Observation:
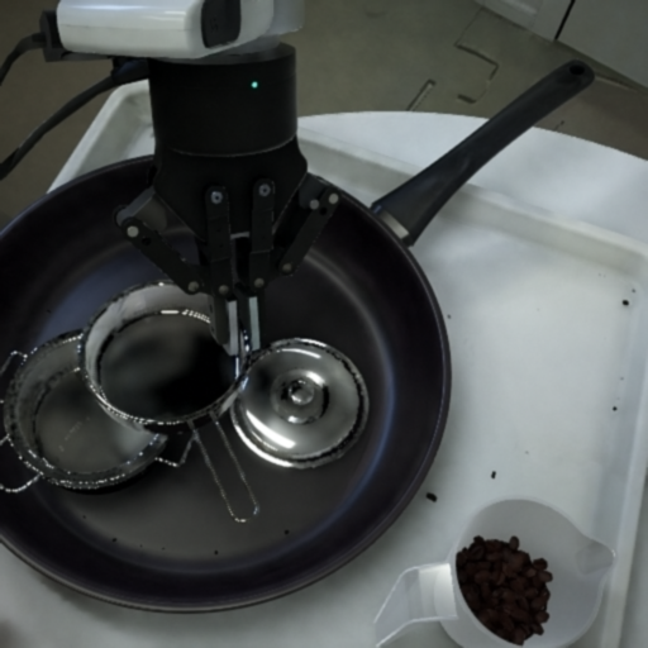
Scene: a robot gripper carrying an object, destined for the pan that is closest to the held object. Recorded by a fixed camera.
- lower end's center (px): (169, 369)
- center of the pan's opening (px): (200, 348)
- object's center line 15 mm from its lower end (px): (167, 356)
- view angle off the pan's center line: 27°
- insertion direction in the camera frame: [-0.10, 0.47, 0.88]
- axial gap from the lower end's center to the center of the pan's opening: 6 mm
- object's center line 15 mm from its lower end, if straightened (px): (167, 358)
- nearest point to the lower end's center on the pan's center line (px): (200, 344)
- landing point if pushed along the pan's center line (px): (169, 373)
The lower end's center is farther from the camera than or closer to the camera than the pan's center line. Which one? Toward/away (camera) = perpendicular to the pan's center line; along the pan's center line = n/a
closer
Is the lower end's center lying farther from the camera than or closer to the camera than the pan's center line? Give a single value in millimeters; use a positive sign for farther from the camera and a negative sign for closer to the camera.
-15
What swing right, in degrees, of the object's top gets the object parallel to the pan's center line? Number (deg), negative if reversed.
0
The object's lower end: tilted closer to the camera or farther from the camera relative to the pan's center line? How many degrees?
6° closer
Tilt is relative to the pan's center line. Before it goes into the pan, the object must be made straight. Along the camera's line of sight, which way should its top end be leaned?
Toward the camera
